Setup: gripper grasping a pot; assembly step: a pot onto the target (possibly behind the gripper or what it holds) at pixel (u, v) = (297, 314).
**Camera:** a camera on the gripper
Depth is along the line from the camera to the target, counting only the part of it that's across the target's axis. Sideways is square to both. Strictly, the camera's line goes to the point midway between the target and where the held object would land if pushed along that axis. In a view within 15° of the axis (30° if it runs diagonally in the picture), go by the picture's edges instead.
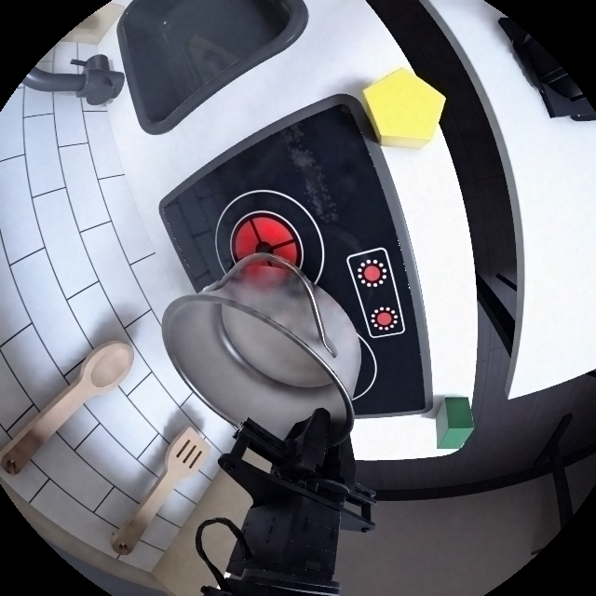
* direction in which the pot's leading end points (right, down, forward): [0.38, -0.49, 0.78]
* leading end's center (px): [282, 336]
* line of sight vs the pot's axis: 48°
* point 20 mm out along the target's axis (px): [288, 328]
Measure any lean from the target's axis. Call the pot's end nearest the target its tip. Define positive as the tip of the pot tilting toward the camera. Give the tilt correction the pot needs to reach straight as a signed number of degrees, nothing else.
-5
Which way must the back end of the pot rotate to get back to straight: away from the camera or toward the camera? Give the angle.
Toward the camera, 5°
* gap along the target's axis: 34 mm
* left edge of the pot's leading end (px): [225, 297]
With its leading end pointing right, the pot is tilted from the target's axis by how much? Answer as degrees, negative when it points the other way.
+2
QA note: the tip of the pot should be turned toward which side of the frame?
Left
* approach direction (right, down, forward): [0.32, -0.45, 0.83]
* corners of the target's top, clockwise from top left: [161, 208], [346, 101], [425, 409], [273, 413]
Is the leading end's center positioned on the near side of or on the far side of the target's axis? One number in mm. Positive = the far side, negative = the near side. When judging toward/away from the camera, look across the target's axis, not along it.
-3
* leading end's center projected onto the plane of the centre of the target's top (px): [298, 311]
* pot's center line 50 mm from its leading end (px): [244, 390]
